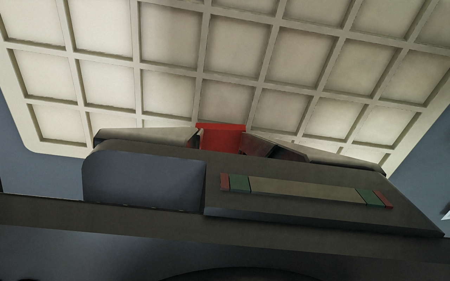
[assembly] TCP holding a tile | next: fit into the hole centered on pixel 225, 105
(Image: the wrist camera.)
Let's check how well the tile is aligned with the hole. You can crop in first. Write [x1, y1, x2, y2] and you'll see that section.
[150, 50, 300, 200]
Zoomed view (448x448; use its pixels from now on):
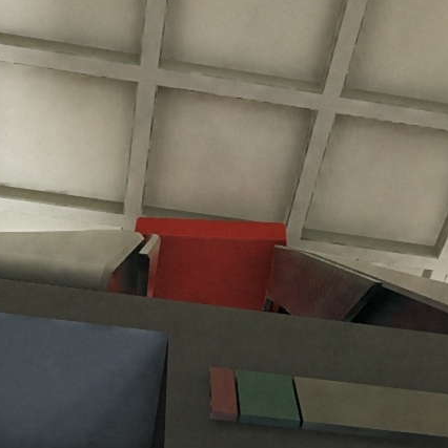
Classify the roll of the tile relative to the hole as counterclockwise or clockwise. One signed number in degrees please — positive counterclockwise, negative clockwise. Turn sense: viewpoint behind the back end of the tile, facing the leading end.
+7
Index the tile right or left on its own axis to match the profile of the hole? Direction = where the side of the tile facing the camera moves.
Right
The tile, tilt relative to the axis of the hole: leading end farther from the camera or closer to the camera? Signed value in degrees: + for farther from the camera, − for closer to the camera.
-1
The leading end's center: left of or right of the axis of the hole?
Left
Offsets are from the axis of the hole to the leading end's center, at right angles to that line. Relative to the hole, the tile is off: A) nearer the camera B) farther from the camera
B
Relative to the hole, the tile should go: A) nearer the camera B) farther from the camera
A
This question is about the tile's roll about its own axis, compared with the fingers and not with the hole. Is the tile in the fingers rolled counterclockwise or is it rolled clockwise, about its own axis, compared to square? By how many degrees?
Counterclockwise, 7°
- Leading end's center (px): (208, 274)
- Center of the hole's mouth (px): (224, 166)
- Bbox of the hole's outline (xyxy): [140, 85, 317, 236]
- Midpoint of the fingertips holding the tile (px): (208, 282)
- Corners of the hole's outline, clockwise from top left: (157, 85), (317, 110), (283, 236), (140, 216)
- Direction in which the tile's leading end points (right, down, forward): [0.01, -0.66, 0.75]
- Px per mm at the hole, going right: 5.8
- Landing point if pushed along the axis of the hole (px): (210, 241)
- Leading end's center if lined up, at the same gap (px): (223, 198)
